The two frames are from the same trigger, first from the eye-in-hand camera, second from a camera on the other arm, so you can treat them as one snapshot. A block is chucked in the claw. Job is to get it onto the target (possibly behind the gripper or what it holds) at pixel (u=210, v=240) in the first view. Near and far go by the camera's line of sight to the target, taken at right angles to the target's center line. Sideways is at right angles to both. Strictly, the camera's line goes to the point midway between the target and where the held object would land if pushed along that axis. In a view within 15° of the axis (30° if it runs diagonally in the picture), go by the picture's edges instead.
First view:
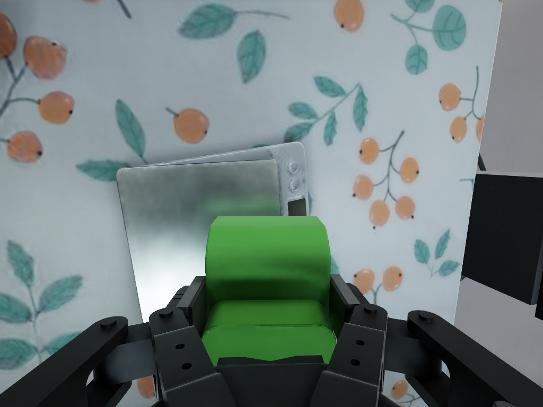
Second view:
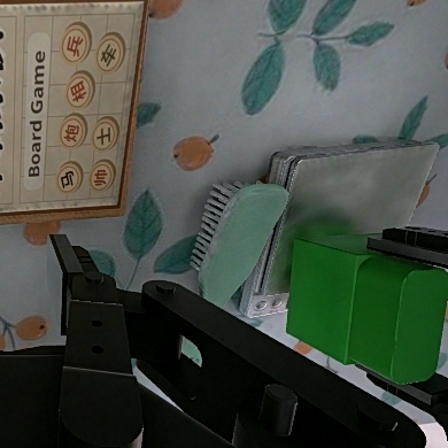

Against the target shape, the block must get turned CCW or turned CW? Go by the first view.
CCW
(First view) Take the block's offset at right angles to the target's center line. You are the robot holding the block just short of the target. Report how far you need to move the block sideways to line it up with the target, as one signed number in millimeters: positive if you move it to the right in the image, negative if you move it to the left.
-25.2 mm
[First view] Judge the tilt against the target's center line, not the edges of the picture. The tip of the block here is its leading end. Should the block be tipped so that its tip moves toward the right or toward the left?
Its tip should move toward the left.
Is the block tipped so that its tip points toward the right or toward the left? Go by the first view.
Its tip points toward the right.
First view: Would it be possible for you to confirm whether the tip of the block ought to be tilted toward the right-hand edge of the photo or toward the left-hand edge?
It ought to be tilted toward the left-hand edge.
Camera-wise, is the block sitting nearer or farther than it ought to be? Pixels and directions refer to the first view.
farther
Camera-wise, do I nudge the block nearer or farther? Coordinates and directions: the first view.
nearer
